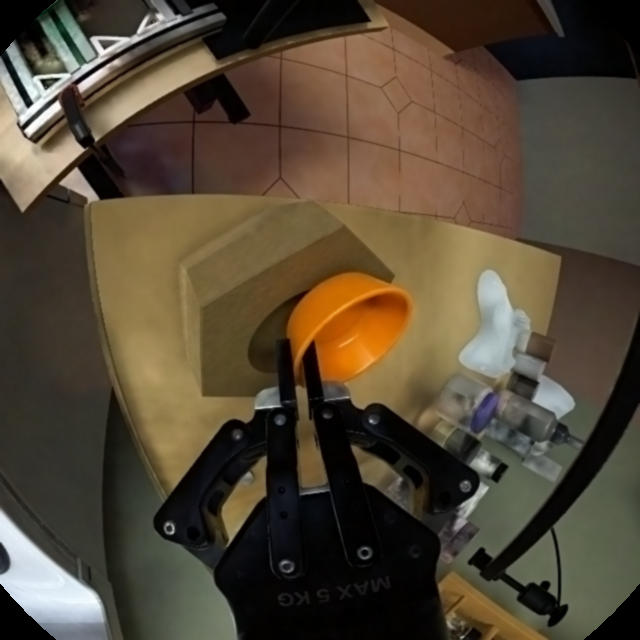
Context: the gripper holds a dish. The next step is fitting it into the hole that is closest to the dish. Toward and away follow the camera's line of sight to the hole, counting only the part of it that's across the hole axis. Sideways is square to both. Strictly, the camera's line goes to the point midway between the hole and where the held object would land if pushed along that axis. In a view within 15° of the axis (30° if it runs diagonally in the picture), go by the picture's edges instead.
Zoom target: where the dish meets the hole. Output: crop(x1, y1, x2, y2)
crop(220, 210, 480, 470)
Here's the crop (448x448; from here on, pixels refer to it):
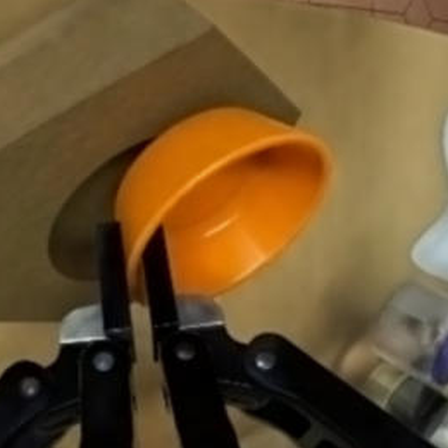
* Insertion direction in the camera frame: [-0.53, -0.67, 0.52]
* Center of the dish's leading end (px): (193, 176)
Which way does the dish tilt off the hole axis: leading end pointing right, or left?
Right
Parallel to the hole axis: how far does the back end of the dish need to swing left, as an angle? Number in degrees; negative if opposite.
-2
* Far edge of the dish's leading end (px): (216, 213)
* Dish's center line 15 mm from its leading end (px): (216, 206)
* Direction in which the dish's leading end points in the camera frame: [-0.49, -0.67, 0.56]
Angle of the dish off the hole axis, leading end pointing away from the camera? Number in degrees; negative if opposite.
3
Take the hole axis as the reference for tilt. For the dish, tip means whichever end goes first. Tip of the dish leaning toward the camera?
No
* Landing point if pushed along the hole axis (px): (188, 170)
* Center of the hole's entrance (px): (143, 214)
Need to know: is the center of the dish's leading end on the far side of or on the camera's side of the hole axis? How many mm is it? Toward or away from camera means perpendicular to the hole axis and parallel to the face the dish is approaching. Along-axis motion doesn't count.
4 mm to the camera's side
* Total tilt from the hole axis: 4°
